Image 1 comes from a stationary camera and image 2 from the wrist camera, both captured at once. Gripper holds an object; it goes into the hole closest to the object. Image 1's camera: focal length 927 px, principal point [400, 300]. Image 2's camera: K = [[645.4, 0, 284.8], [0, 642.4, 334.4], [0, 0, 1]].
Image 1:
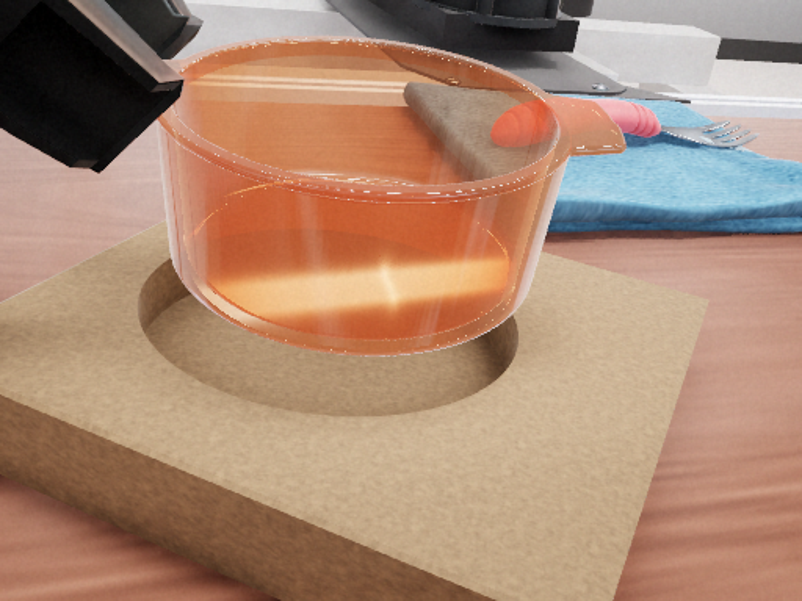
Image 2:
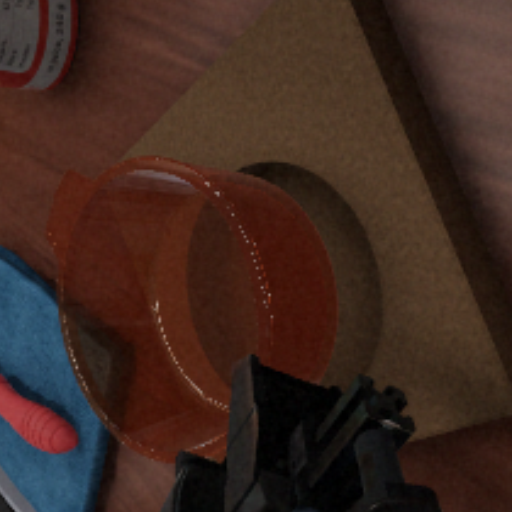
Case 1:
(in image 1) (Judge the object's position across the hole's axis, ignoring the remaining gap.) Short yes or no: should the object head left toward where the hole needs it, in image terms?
Yes
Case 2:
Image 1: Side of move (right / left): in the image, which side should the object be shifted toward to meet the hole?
Left
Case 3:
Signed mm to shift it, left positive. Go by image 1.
4 mm
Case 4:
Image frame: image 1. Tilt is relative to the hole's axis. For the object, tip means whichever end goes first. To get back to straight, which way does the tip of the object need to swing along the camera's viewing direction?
Toward the camera
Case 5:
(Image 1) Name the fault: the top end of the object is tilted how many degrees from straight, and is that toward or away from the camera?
5 degrees toward the camera
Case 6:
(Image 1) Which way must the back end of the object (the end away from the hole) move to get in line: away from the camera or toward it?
Away from the camera
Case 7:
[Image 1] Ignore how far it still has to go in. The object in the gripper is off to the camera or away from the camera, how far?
Away from the camera, 4 mm.
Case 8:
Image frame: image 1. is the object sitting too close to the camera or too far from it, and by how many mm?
too far from the camera, 4 mm
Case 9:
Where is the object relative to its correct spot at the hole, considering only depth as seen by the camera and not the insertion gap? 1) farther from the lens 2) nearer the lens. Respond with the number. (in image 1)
1
